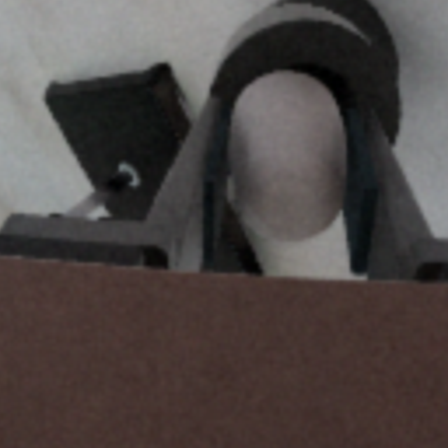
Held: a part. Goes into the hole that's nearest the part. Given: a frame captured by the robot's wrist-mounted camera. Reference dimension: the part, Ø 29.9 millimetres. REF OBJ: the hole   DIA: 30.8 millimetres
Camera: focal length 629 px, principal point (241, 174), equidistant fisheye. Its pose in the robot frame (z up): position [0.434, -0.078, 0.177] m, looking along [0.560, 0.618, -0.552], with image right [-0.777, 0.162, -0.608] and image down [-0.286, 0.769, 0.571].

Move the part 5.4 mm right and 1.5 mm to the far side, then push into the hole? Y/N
No. Tilt the part's back end 3° right and 7° to the near side, pivoting on its leading end. Then make that move, and guide it straight in.
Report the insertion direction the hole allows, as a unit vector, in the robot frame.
[0.61, 0.28, -0.74]
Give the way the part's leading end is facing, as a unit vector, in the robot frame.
[0.60, 0.17, -0.78]
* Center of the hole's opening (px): (305, 117)
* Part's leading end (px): (285, 120)
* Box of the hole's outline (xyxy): [250, 63, 359, 168]
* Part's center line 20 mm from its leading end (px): (287, 154)
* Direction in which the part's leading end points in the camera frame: [0.04, -0.49, 0.87]
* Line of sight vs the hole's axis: 18°
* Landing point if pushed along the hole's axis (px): (285, 116)
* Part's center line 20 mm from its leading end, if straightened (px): (289, 145)
